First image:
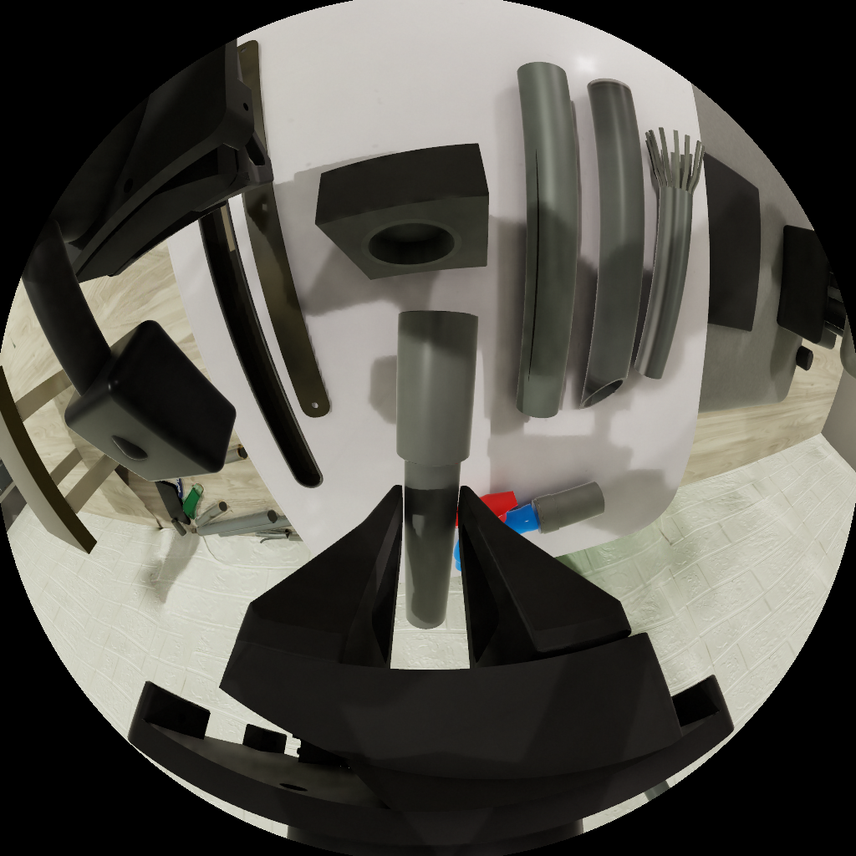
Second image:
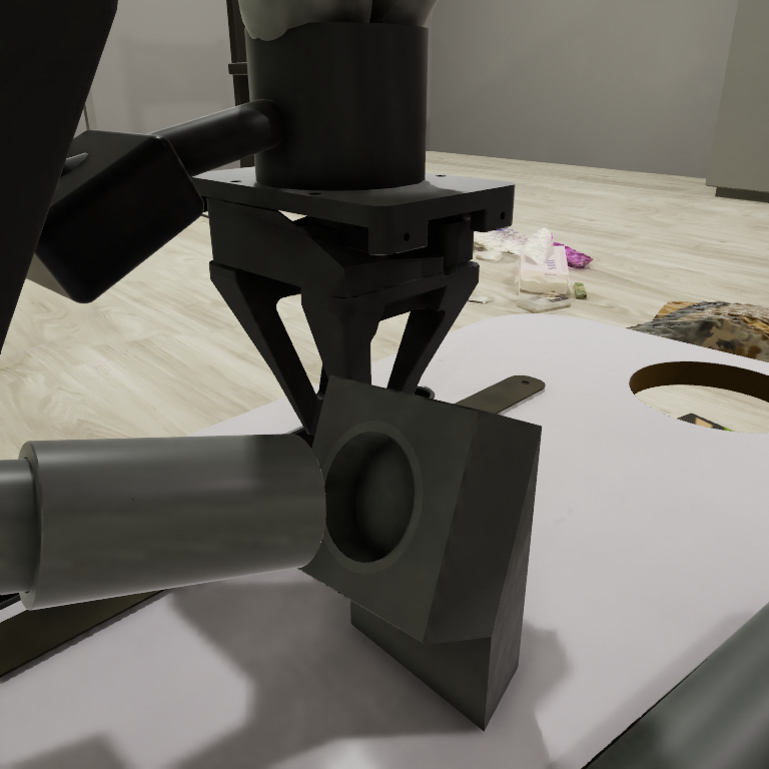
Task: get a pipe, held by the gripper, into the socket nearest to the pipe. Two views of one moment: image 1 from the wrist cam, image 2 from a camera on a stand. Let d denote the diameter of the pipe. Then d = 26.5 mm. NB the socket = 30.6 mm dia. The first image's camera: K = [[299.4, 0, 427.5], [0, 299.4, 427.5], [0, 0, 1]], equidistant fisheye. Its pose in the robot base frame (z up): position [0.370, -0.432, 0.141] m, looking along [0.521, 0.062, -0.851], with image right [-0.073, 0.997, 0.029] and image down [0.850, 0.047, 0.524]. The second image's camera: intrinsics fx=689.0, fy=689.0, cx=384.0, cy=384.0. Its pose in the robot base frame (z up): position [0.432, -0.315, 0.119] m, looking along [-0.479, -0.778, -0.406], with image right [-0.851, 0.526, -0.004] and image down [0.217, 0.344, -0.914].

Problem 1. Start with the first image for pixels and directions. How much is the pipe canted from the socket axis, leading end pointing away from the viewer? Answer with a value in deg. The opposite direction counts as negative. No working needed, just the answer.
-12

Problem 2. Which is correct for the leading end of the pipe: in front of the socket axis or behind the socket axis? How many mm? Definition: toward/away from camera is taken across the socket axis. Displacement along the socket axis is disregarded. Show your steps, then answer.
The first image: leading end at (438, 314), socket at (411, 246)
The second image: leading end at (292, 499), socket at (366, 495)
Let g be the gap along the axis, d the offset away from the first image's camera, and s the offset to the right in the first image
s ≈ 7.8 mm
In the first image it looks 23.3 mm out along the axis: 0.87 g + 0.5 d - 0.02 s = 23.3
In the second image it looks 2.3 mm across the axis (down is positive): 0.94 d + 0.35 s = 2.3
Solving: g = 27.2 mm, d = -0.5 mm
Answer: 0.5 mm in front

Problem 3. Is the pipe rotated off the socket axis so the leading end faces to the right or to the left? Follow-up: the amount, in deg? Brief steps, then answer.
Leading end at (438, 314)
50 mm back along its center line: (432, 456)
If it were straight, that would be at (446, 465)
The difference has a component of 12.8 px to the left
At about 2.88 px/mm, that's 12.8 / 2.88 = 4.4 mm
Its rear end leans asin(4.4 / 50) = 5° that way, so its leading end points to the right
Answer: 5° right

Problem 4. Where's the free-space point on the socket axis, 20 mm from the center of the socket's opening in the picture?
(413, 296)

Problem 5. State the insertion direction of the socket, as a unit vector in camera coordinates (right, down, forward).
[-0.06, -0.99, -0.08]

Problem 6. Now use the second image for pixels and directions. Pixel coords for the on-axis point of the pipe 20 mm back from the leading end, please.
(195, 508)

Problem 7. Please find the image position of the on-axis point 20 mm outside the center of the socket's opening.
(299, 488)

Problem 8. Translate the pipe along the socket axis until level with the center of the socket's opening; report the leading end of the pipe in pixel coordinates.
(387, 508)

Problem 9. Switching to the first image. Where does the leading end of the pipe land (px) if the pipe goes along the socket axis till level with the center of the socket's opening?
(433, 244)

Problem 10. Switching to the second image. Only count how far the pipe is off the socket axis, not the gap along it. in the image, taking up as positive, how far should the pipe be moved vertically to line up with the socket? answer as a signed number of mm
+2.4 mm

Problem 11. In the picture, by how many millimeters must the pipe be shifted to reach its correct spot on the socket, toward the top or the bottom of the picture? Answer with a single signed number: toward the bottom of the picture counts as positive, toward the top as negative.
-2.4 mm
